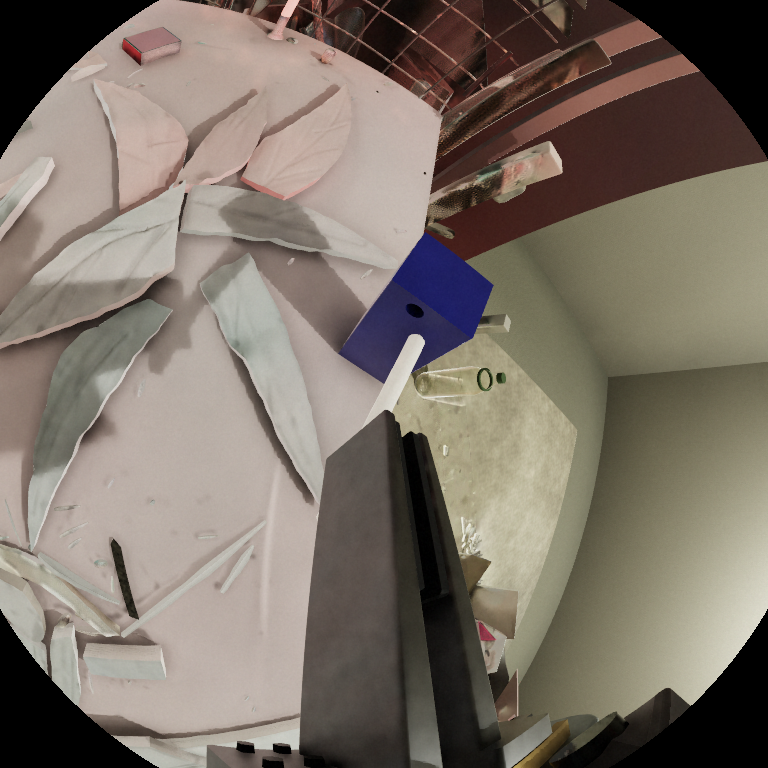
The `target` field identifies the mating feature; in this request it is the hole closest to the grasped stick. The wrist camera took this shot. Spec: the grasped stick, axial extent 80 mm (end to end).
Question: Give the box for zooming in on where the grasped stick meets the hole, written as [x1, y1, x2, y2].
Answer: [350, 290, 480, 420]
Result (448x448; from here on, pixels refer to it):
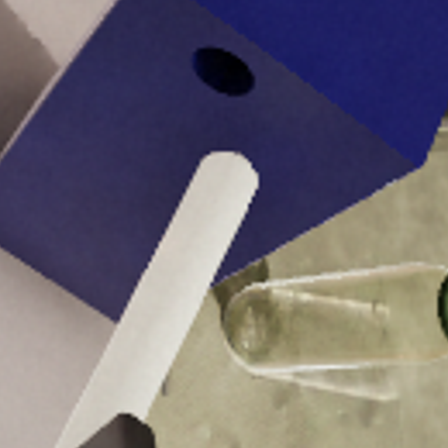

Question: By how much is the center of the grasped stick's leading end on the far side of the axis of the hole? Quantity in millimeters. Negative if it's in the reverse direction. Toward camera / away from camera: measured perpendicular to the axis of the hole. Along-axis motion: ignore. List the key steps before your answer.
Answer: Leading end at (235, 162), hole at (222, 71)
Gap along the axis ≈ 4.3 mm
Pushed straight in, it lands at (249, 135)
Its miss has a component of 42.4 px away from the camera
Scale that way ≈ 4.95 px/mm
Offset = 42.4 / 4.95 = 8.6 mm
Answer: 8.6

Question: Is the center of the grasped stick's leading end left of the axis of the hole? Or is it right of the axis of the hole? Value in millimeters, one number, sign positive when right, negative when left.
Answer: 6.3
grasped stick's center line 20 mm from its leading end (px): (164, 305)
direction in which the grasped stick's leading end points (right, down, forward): [0.43, -0.84, 0.32]
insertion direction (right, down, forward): [0.45, -0.81, 0.37]
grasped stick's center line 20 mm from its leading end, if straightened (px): (161, 299)
